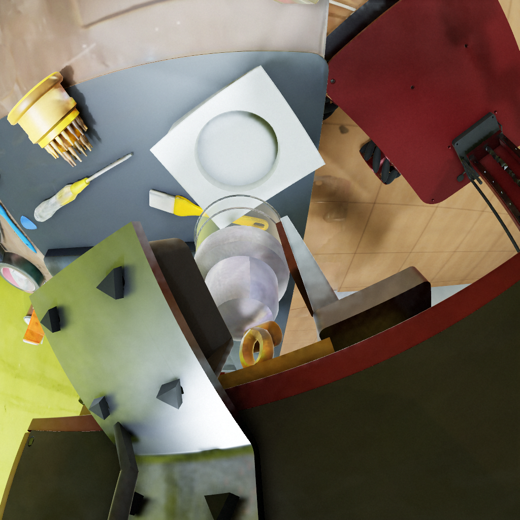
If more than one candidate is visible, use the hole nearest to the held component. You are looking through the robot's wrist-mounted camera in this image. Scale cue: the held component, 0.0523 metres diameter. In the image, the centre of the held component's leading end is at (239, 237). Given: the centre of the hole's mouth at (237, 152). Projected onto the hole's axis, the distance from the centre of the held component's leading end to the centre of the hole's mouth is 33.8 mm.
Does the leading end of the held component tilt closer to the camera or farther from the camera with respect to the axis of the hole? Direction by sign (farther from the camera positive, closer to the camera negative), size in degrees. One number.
4
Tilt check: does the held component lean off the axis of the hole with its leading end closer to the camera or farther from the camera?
farther
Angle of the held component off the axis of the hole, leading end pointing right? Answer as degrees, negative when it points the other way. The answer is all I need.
-1
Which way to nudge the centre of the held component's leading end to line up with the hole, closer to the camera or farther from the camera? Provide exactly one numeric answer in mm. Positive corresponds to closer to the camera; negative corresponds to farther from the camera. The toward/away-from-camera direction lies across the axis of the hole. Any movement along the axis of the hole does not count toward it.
41
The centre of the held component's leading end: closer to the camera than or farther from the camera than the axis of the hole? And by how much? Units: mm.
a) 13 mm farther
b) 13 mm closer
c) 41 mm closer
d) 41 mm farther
d
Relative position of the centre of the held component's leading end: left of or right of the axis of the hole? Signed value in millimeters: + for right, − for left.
4
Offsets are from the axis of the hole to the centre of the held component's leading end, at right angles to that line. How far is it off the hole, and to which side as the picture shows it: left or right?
4 mm to the right
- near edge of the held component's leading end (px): (241, 193)
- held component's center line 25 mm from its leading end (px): (240, 260)
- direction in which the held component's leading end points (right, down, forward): [-0.08, -0.53, 0.85]
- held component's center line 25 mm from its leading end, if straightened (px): (239, 263)
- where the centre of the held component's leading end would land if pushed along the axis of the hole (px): (240, 211)
